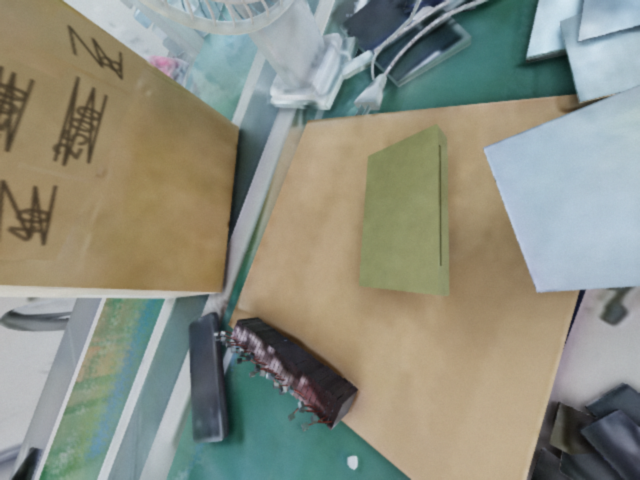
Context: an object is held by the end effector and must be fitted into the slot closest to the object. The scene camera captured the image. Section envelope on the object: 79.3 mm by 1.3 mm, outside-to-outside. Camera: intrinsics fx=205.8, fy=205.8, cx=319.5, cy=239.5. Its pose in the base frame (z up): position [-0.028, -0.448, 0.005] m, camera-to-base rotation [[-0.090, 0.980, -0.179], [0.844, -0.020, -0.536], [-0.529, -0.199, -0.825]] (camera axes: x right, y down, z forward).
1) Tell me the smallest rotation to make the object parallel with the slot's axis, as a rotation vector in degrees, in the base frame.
[10, 3, -11]

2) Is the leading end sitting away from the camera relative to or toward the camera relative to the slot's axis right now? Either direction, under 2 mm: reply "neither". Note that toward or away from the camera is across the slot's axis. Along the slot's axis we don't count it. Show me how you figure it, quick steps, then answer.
Leading end at (506,211), slot at (440,202)
Gap along the axis ≈ 30.8 mm
Pushed straight in, it lands at (440,220)
Its miss has a component of 3.0 px toward the camera
Scale that way ≈ 0.59 px/mm
Offset = 3.0 / 0.59 = 5.1 mm
=> Toward

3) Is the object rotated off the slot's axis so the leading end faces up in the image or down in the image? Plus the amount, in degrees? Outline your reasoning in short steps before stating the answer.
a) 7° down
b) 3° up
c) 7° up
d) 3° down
Leading end at (506,211)
30 mm back along its center line: (600,188)
If it were straight, that would be at (608,197)
The difference has a component of 9.4 px up in the image
At about 2.47 px/mm, that's 9.4 / 2.47 = 3.8 mm
Its tail end leans asin(3.8 / 30) = 7° that way, so its leading end points down in the image
=> a

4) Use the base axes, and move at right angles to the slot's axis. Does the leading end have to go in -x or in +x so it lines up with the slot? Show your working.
Move down in the image ≈ -11.4 mm, along [0.94, 0.10, -0.32]
Move away from the camera ≈ 5.1 mm, along [-0.33, 0.28, -0.90]
x: -11.4 × 0.94 + 5.1 × -0.33 = -12.4 mm
=> -x

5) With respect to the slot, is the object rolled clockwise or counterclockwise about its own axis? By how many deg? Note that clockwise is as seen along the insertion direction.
1° counterclockwise

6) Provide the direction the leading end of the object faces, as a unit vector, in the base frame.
[0.20, -0.97, -0.12]

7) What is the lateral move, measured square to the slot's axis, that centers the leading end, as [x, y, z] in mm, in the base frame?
[-12.5, 0.3, -1.0]

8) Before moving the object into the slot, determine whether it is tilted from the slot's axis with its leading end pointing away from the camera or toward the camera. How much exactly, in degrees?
14° toward

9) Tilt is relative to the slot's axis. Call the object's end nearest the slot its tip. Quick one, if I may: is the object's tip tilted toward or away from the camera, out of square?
Toward
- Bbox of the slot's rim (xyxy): [439, 144, 441, 266]
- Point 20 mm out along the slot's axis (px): (479,194)
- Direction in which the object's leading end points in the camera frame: [-0.78, 0.24, 0.58]
